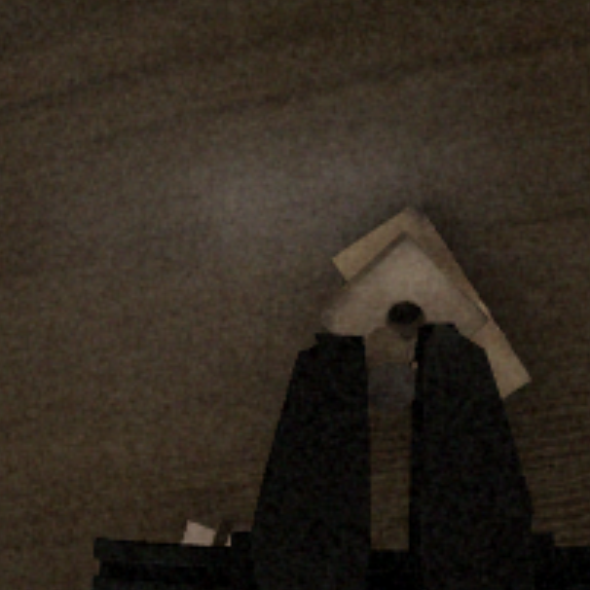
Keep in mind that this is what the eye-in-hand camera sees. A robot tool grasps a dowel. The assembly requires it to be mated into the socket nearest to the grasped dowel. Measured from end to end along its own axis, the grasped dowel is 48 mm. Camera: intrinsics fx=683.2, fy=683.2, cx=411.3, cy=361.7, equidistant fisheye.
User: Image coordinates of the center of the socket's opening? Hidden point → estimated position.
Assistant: (405, 321)

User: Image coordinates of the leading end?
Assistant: (384, 345)

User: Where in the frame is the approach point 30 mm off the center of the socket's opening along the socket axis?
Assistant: (411, 349)

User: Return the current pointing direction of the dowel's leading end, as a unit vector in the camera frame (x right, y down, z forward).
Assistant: [-0.06, -0.17, 0.98]

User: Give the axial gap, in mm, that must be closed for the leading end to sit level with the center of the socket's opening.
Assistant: Unclear when looking along the axis: roughly 0 to 6 mm. A side view would settle it.

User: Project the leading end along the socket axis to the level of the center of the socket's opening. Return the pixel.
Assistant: (384, 344)

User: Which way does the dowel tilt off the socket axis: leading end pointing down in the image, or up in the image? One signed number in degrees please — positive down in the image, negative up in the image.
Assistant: 4

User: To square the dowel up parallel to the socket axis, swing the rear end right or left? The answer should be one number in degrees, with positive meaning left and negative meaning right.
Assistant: 1

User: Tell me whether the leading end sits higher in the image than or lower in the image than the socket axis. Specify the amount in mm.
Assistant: Lower, 5.6 mm

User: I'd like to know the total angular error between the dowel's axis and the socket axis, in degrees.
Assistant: 4°
